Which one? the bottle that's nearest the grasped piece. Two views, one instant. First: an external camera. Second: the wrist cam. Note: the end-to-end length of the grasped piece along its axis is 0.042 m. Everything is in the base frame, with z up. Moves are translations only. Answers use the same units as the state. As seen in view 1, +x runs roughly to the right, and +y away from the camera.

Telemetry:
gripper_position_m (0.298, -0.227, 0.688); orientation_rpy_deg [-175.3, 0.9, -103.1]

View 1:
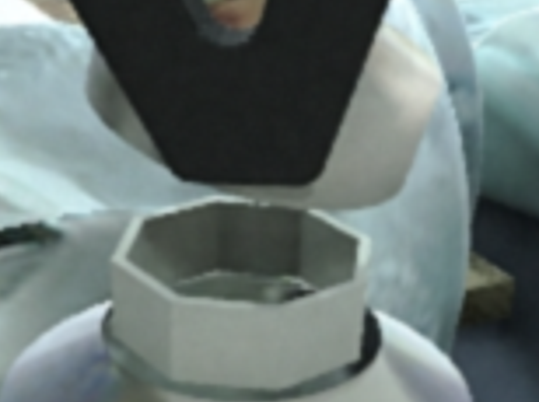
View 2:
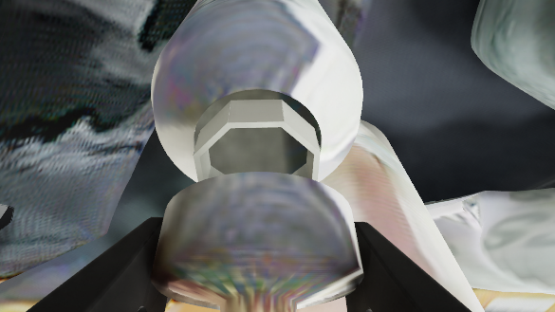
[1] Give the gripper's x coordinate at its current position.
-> 0.298

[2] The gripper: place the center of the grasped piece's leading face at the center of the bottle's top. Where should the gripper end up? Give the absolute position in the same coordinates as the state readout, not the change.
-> (0.298, -0.228, 0.674)
